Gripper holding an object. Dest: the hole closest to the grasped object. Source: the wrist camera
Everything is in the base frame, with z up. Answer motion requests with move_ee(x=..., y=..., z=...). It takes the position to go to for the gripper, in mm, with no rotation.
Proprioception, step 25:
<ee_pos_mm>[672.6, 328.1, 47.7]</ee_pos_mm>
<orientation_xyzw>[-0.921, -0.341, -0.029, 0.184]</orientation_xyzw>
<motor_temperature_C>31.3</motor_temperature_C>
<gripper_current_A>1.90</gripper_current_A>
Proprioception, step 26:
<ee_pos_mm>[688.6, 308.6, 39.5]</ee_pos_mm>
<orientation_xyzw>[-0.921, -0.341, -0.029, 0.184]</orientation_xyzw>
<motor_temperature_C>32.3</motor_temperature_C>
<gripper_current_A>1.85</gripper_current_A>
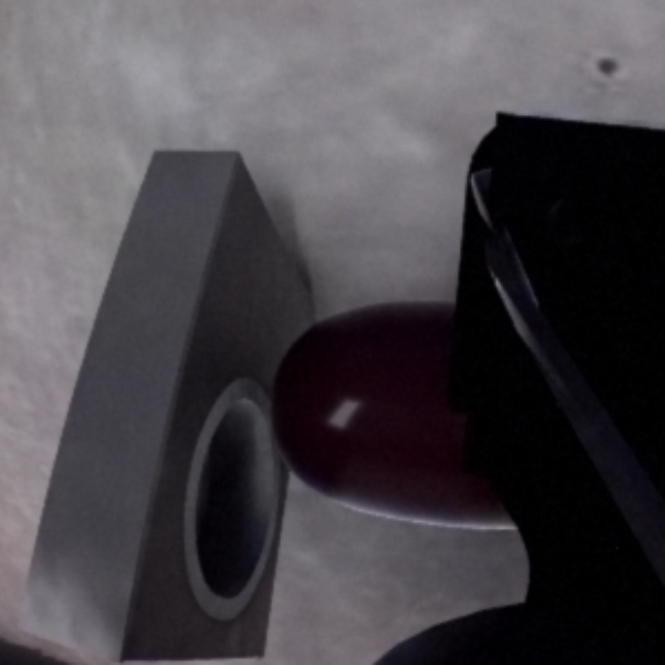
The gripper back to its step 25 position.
move_ee(x=672.6, y=328.1, z=47.7)
